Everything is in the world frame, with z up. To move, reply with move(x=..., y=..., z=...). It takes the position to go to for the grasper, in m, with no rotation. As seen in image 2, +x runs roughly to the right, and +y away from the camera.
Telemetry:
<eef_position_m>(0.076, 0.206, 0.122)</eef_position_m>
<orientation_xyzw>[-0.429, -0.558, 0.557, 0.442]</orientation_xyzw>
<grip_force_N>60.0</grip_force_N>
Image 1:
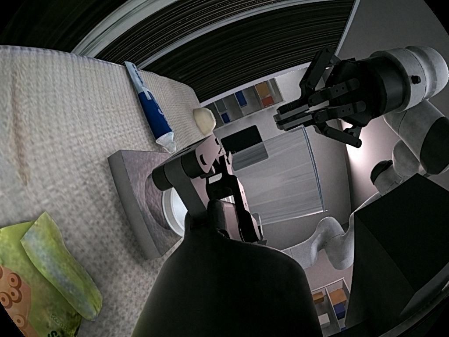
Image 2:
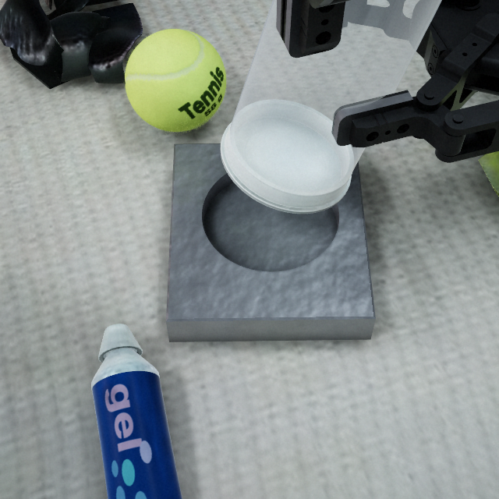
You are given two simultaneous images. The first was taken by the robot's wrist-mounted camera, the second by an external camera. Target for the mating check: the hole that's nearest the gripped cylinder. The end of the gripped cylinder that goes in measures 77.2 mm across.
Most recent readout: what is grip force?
60.0 N
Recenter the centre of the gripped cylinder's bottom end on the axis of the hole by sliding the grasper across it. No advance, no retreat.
move(x=0.067, y=0.192, z=0.122)
